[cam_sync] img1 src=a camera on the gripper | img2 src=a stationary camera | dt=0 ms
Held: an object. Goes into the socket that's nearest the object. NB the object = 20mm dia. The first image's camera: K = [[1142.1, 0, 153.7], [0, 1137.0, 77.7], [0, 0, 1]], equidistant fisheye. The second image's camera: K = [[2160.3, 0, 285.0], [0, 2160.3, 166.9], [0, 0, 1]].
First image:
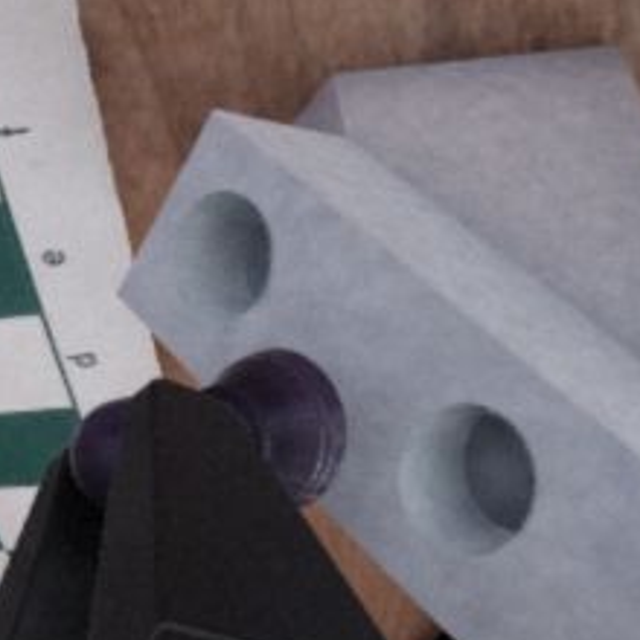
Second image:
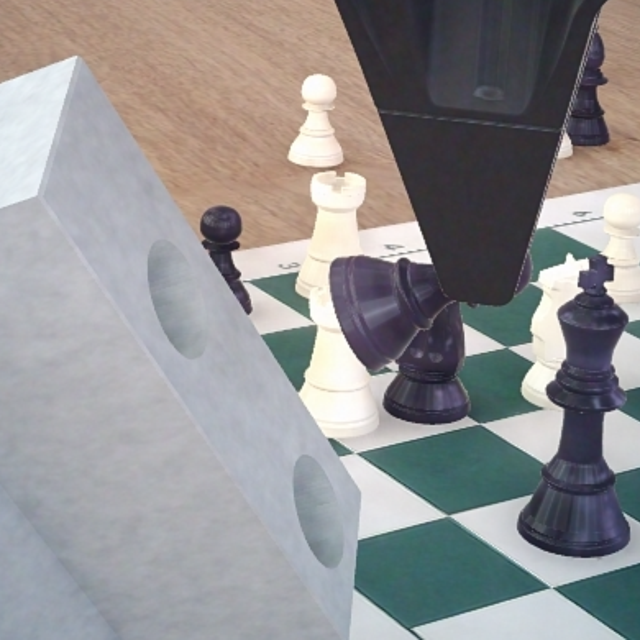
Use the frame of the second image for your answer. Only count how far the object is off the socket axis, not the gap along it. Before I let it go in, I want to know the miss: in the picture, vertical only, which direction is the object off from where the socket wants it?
Down
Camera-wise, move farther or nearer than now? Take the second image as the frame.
Nearer
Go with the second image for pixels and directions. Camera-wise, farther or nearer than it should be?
Farther
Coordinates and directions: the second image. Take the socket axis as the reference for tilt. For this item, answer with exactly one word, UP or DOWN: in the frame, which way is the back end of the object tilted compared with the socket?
UP
